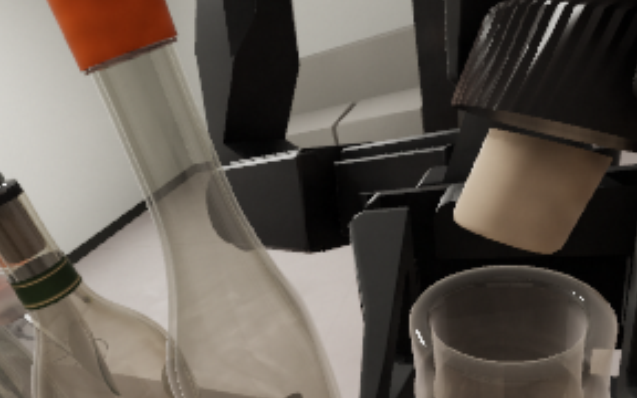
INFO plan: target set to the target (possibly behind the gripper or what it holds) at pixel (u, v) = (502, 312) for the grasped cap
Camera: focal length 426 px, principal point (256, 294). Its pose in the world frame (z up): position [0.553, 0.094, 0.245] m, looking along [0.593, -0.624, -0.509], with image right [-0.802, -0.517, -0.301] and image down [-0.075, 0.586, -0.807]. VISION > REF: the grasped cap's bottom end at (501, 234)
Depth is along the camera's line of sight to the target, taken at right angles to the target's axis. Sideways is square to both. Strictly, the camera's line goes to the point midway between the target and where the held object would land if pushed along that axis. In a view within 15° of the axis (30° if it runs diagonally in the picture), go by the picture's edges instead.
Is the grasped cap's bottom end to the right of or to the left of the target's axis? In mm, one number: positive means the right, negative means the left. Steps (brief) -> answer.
Bottom at (501, 234), target at (502, 312)
Gap along the axis ≈ 14.9 mm
Pushed straight in, it lands at (502, 312)
Its miss has a component of 0.5 px to the right
Scale that way ≈ 6.85 px/mm
Offset = 0.5 / 6.85 = 0.1 mm
Answer: 0.1
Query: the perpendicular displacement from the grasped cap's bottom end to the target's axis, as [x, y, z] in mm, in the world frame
[0.1, 0.1, 0.0]
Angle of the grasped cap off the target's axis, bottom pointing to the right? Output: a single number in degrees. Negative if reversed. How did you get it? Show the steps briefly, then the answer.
Bottom at (501, 234)
20 mm back along its center line: (574, 92)
If it were straight, that would be at (500, 96)
The difference has a component of 79.1 px to the right
At about 9.45 px/mm, that's 79.1 / 9.45 = 8.4 mm
Its top leans asin(8.4 / 20) = 25° that way, so its bottom points to the left
Answer: -25
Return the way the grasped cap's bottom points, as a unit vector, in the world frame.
[0.37, 0.37, -0.85]
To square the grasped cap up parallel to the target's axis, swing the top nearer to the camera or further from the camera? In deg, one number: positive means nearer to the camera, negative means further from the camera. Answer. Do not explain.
20
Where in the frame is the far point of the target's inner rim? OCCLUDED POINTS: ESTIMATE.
(501, 274)
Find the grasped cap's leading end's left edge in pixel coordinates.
(450, 218)
